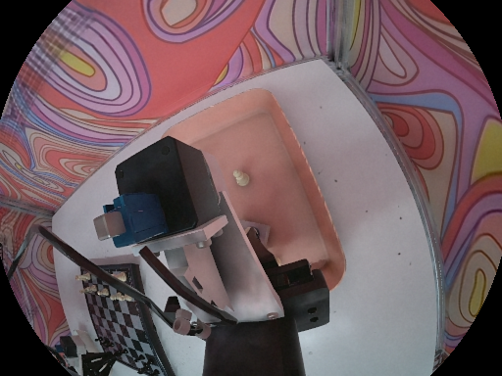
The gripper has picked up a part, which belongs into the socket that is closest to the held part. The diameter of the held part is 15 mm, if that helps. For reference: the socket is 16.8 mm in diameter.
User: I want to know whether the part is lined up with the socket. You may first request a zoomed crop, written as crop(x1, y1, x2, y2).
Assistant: crop(210, 170, 310, 270)
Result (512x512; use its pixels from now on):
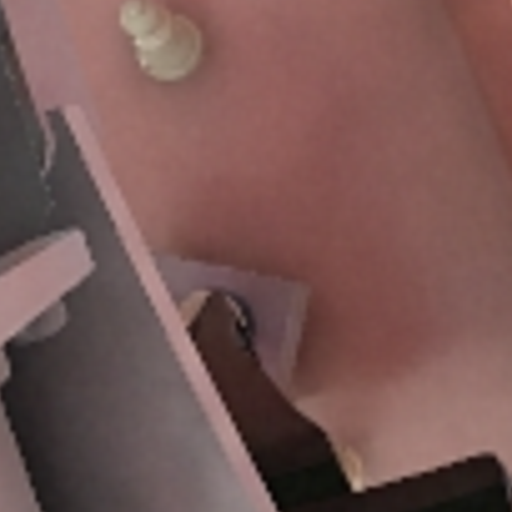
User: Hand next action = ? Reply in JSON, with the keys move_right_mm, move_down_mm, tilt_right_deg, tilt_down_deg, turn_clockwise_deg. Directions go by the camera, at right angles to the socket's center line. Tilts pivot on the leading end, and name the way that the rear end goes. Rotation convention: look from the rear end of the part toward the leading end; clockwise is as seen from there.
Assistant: {"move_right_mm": 0.5, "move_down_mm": 0.2, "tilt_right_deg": -5, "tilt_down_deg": -12, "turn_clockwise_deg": 0}
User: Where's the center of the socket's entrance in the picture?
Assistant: [217, 325]
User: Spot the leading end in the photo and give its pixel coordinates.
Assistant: [209, 324]
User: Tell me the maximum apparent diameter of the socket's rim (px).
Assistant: 76
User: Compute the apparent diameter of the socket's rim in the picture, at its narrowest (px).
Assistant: 74
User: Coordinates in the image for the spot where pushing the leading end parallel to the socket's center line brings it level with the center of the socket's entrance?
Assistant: [214, 324]
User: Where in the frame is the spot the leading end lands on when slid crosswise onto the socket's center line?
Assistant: [211, 325]
